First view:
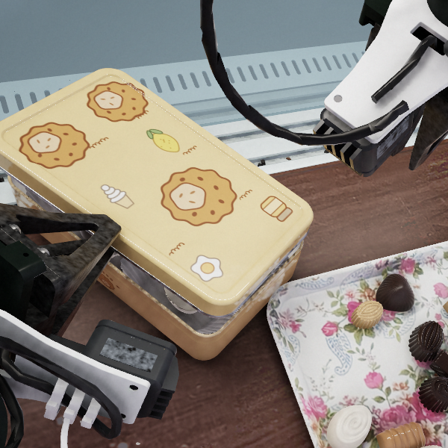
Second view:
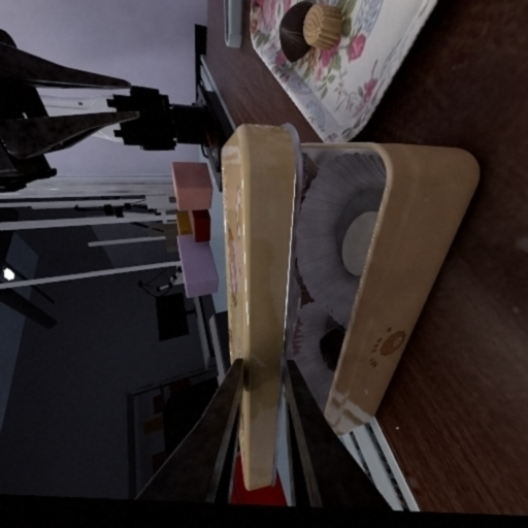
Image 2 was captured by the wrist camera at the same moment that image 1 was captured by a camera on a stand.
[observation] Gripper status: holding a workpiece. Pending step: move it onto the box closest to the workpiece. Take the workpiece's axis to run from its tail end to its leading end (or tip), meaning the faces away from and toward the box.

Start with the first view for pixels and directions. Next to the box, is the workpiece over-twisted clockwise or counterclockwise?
counterclockwise
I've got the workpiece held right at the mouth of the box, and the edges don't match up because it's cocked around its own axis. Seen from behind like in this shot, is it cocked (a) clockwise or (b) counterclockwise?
b
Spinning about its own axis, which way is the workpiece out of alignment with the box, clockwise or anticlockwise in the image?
It's out anticlockwise.
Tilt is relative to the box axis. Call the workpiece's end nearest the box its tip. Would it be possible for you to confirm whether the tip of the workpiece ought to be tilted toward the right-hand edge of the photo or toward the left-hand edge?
It ought to be tilted toward the right-hand edge.
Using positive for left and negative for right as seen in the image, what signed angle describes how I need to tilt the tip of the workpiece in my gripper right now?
-7°
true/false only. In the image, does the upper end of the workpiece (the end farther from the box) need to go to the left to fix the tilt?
true
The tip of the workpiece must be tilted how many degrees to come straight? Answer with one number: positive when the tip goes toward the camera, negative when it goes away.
-7°
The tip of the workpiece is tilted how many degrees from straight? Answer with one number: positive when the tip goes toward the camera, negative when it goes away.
+7°
